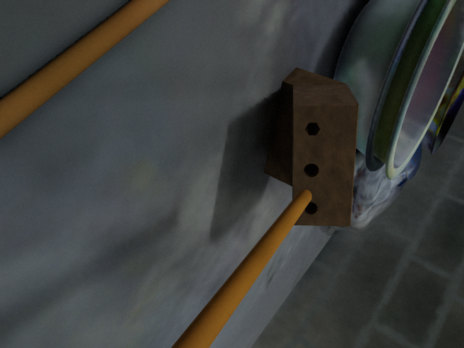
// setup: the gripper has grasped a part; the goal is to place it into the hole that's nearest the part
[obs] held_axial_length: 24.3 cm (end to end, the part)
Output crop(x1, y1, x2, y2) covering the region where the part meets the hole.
crop(260, 140, 360, 240)
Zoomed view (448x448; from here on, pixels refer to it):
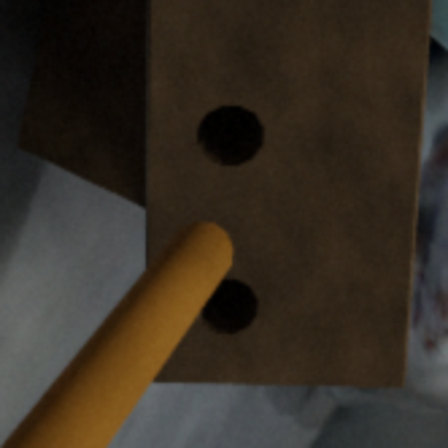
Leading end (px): x=206, y=245
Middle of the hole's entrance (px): x=230, y=135
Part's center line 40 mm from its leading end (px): x=80, y=414
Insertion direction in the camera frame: [0.13, -0.40, 0.91]
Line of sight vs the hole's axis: 23°
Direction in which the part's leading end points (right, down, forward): [0.42, -0.31, 0.85]

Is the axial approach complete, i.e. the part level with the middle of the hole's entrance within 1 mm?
No
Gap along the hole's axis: 34.8 mm
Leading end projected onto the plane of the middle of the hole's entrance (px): x=197, y=115

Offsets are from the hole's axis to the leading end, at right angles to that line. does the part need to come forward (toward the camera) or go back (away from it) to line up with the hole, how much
back, 3.0 mm

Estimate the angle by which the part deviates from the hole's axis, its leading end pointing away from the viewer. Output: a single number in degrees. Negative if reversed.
+6

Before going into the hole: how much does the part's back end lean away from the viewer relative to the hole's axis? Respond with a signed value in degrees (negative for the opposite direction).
-6

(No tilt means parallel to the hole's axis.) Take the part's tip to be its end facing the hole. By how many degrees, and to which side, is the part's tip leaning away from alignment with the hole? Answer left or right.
16 degrees, right

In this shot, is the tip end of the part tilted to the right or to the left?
It's tilted to the right.

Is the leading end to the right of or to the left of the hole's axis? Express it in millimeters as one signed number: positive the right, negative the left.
-3.6
